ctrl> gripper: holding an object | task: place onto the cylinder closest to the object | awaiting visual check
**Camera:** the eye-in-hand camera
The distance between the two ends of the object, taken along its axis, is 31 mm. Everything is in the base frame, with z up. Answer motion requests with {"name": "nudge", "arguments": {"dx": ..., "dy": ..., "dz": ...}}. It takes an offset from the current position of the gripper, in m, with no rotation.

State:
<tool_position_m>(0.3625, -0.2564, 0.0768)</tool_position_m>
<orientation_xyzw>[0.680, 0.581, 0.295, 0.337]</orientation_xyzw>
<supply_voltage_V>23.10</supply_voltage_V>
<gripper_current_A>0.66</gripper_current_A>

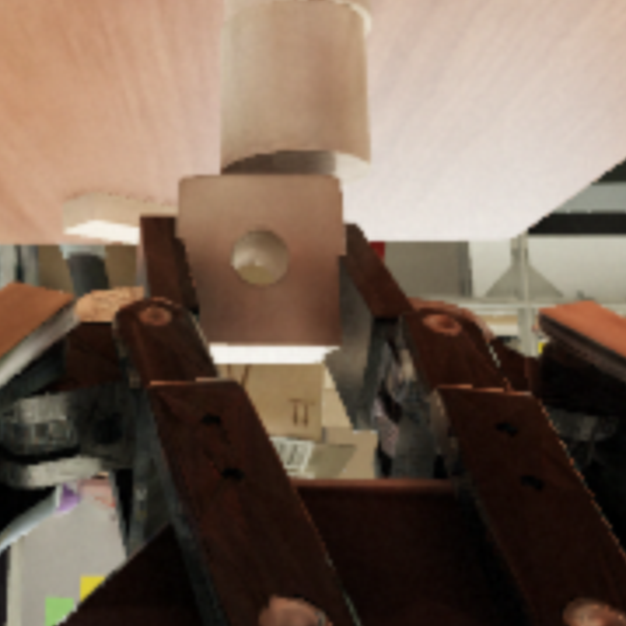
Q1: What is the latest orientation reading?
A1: [0.680, 0.581, 0.295, 0.337]

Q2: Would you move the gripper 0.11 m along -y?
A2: {"name": "nudge", "arguments": {"dx": 0.0000, "dy": -0.1100, "dz": 0.0000}}
